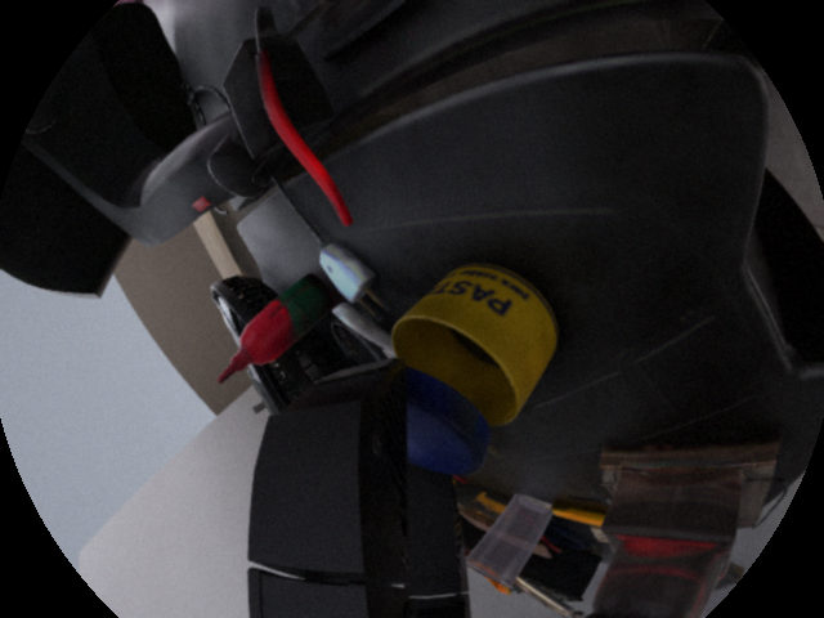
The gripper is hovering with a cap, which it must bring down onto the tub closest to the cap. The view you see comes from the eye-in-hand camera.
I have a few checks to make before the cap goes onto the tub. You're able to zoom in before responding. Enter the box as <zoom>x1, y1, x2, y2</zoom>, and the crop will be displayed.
<zoom>310, 280, 550, 520</zoom>
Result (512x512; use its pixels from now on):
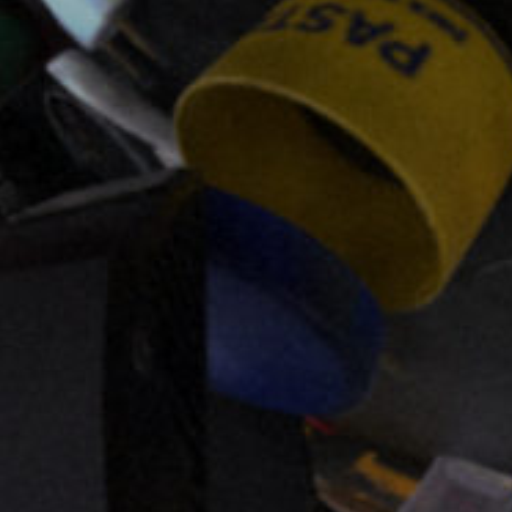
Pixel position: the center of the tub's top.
(297, 210)
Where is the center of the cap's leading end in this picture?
(235, 284)
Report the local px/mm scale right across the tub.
5.0
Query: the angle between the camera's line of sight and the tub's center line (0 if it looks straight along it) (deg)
63°
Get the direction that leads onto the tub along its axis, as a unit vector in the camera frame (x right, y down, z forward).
[0.61, -0.59, 0.53]
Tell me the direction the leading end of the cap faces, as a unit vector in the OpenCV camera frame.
[0.46, -0.59, 0.66]
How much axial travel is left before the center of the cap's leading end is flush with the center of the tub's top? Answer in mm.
15 mm
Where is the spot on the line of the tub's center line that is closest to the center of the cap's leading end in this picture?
(253, 264)
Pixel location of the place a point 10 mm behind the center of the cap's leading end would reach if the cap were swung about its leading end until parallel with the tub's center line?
(206, 319)
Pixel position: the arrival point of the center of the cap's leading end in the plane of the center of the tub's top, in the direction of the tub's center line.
(275, 235)
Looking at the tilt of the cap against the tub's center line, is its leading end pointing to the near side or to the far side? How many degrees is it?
Far side, 7°
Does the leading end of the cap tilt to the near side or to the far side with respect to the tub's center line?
Far side
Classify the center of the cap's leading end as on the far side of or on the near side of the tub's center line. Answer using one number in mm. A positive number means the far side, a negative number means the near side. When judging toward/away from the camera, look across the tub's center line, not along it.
16
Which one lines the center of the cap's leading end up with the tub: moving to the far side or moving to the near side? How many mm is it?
Near side, 16 mm
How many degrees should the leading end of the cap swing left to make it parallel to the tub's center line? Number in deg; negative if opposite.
-9
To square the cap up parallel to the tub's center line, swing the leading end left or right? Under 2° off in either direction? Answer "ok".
Right
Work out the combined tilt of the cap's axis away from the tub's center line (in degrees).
11°
